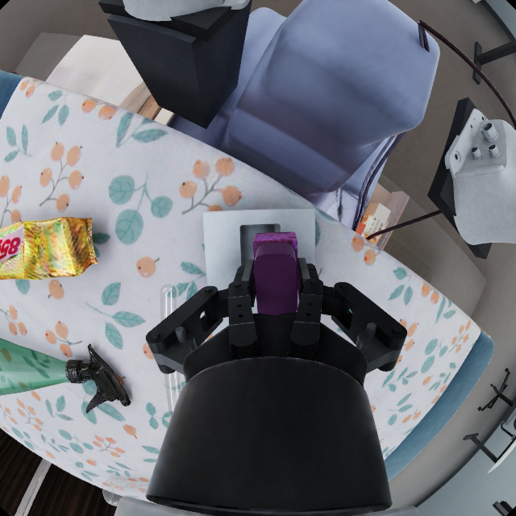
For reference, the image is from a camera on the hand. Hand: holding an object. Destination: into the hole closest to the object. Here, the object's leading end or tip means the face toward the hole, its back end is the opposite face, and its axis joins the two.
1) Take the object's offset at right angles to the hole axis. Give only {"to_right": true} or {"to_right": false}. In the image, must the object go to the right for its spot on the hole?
{"to_right": false}
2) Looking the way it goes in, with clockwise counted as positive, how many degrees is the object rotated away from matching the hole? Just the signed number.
-3
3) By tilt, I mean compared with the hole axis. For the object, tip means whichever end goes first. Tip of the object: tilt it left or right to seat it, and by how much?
Left by 13°
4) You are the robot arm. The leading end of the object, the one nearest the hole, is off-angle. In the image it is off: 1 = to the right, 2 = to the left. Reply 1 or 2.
1
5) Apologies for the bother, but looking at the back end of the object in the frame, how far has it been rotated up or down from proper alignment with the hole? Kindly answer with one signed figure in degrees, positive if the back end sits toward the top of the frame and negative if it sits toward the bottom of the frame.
-12°
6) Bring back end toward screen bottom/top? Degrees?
Toward screen top, 12°
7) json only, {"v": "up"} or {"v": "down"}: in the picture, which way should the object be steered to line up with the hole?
{"v": "up"}
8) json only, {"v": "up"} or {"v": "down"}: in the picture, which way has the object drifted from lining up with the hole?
{"v": "down"}
